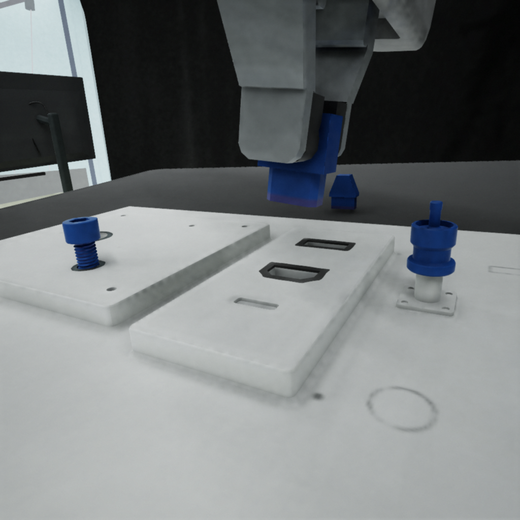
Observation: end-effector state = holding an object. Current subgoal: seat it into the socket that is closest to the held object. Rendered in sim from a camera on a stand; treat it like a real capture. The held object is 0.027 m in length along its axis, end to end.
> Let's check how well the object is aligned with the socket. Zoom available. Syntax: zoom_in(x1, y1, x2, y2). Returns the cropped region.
zoom_in(190, 160, 400, 370)
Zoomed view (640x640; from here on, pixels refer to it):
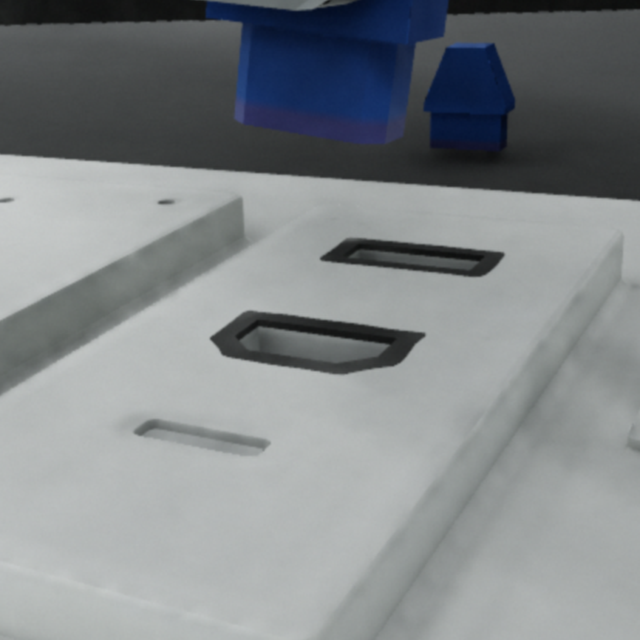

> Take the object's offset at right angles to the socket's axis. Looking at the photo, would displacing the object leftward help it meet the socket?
Yes

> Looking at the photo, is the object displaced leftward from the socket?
No

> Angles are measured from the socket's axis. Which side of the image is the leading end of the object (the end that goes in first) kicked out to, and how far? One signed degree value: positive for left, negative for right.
7°

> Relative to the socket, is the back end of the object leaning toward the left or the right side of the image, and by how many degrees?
Toward the right side, 7 degrees

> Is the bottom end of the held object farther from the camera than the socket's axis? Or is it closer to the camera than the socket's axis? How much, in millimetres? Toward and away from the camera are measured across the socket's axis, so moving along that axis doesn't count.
closer, 9.3 mm
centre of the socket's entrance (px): (309, 342)
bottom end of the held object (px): (314, 129)
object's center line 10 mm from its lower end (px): (324, 31)
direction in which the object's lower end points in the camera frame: [-0.08, 0.94, 0.32]

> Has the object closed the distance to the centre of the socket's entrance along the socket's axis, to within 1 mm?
no
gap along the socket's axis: 27.2 mm
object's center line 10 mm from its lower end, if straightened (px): (312, 31)
